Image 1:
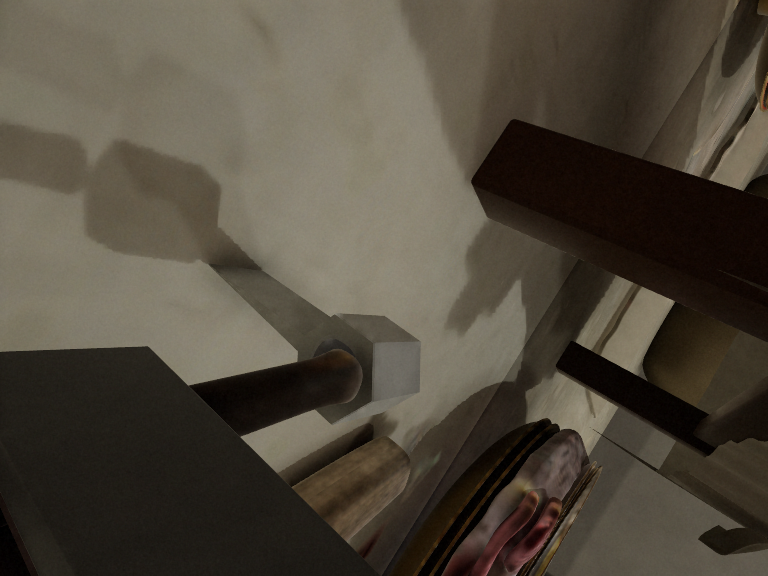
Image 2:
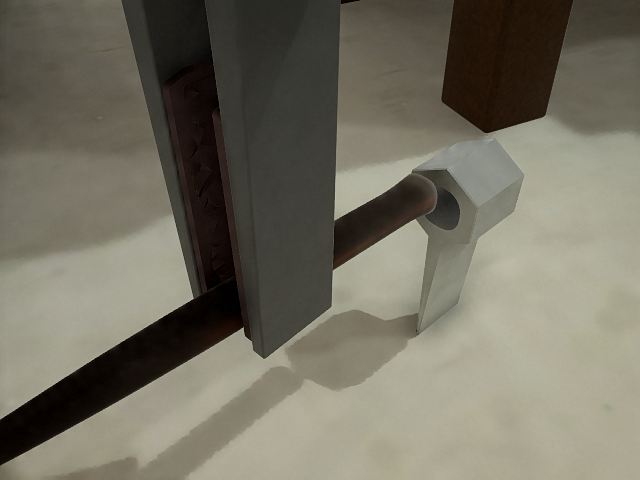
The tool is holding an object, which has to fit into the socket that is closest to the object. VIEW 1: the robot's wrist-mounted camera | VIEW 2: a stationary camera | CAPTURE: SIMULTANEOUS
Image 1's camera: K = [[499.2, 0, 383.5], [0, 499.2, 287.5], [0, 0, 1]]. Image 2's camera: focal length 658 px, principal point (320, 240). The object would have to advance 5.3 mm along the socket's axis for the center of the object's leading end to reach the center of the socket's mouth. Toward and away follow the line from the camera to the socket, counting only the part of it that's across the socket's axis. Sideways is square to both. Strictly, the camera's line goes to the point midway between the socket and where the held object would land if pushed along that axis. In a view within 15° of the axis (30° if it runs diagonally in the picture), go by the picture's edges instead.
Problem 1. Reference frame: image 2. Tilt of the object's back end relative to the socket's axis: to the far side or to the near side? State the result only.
Near side

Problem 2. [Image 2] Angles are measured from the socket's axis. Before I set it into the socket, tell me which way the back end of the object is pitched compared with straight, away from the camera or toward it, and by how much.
Toward the camera by 6°

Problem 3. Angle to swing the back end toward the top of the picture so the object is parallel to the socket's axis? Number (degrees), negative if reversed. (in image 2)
-1

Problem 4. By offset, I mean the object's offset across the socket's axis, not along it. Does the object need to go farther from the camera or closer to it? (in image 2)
Farther from the camera, by 3.4 mm.

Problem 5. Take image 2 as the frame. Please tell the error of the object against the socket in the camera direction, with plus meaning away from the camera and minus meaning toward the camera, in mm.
-3.4 mm
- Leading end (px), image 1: (343, 374)
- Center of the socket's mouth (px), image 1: (332, 368)
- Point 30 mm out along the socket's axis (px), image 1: (233, 378)
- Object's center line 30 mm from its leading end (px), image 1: (244, 403)
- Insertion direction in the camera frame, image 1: [0.53, 0.08, 0.84]
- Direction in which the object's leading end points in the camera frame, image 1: [0.48, -0.01, 0.88]
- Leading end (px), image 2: (422, 191)
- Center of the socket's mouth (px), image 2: (439, 207)
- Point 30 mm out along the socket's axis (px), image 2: (367, 255)
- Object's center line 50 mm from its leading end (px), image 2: (293, 268)
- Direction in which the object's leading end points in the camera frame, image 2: [0.68, -0.39, 0.62]
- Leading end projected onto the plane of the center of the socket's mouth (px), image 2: (434, 184)
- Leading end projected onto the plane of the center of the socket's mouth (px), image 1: (356, 373)
